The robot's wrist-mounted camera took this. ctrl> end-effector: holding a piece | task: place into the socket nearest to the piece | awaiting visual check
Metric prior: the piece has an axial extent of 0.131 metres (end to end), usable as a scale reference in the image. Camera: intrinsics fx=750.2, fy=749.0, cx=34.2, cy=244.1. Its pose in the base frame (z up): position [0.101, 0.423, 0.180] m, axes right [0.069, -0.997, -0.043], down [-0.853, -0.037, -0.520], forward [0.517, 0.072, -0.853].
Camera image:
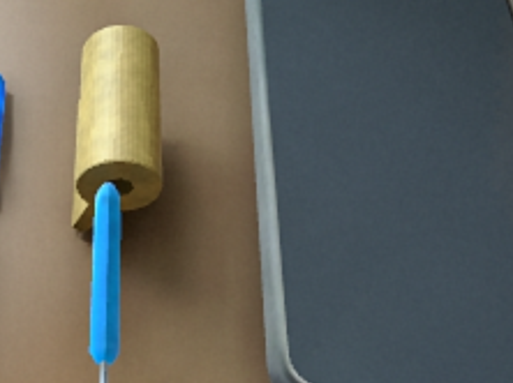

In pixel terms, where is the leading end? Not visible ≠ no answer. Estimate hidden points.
(108, 186)

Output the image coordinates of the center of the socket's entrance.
(118, 187)

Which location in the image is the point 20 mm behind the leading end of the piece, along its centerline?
(106, 257)

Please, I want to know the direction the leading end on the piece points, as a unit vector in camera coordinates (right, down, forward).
[0.08, -0.82, 0.57]

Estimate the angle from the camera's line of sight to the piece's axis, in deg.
51

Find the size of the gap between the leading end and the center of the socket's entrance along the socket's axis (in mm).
4.4

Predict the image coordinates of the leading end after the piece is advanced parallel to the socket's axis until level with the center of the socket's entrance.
(108, 171)

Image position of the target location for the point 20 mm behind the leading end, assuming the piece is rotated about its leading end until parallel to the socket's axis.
(106, 261)

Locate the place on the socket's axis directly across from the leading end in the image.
(118, 202)

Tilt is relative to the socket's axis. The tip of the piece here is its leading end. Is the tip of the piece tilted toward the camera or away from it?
away

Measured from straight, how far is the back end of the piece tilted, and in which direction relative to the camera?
4°, toward the camera

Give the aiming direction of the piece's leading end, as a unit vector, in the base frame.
[1.00, 0.00, -0.06]

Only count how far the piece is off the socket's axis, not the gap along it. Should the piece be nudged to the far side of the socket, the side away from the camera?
Yes

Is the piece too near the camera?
Yes

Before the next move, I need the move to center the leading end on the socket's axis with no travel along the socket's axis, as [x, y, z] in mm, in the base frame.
[0.0, -2.7, -6.3]

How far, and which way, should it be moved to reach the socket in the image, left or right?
2.5 mm right

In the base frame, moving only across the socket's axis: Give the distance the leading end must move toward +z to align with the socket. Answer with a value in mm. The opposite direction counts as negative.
-6.3
